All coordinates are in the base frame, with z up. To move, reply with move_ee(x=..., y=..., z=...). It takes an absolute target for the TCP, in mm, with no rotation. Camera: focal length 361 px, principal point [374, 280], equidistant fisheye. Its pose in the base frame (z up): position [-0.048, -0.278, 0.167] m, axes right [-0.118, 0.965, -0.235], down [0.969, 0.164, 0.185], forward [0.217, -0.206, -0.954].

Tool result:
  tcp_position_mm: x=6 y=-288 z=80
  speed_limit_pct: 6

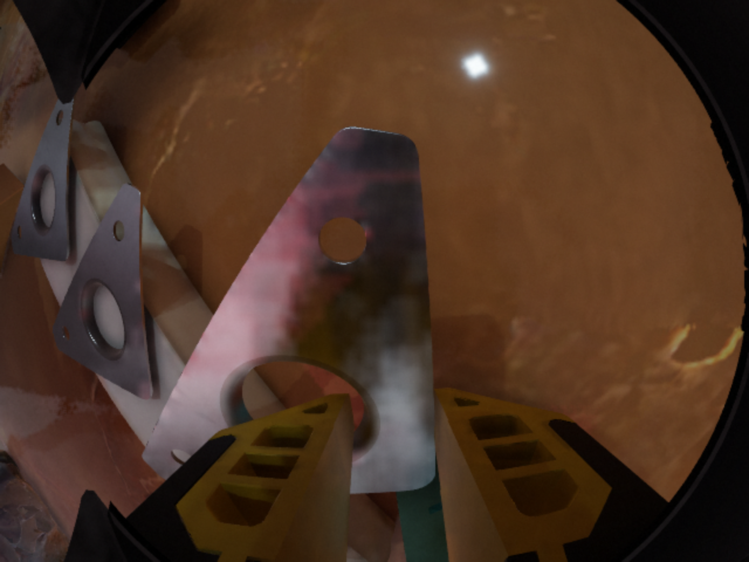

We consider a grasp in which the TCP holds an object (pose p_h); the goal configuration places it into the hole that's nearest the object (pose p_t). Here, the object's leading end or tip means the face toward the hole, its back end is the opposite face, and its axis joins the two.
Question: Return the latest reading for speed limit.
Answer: 6%

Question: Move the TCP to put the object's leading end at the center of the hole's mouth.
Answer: move_ee(x=15, y=-275, z=74)
